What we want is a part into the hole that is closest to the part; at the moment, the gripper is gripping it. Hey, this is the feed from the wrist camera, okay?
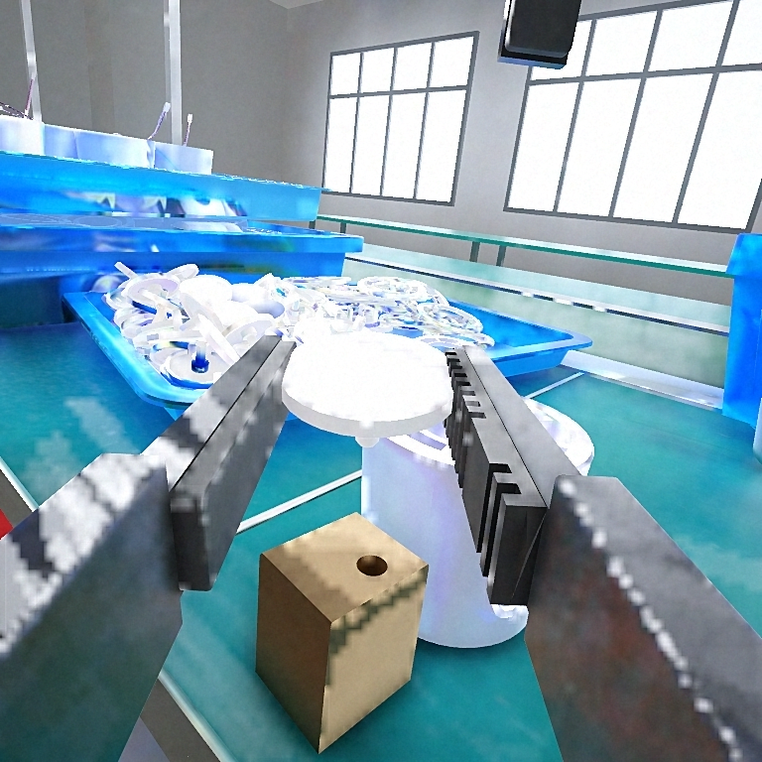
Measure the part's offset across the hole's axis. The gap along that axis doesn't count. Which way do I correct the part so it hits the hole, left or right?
right
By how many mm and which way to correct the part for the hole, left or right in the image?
3.8 mm right
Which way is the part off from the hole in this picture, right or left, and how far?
Left, 3.8 mm
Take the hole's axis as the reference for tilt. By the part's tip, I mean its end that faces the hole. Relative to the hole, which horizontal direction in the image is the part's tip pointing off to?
Right
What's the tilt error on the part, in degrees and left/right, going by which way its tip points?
3° right
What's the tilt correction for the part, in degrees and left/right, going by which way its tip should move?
3° left
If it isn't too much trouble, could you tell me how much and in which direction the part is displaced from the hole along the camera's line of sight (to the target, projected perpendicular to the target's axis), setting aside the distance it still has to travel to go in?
1.5 mm away from the camera
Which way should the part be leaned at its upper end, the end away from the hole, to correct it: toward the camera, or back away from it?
Back away from it
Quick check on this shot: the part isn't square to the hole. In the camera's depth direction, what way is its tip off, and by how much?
Away from the camera, 11°
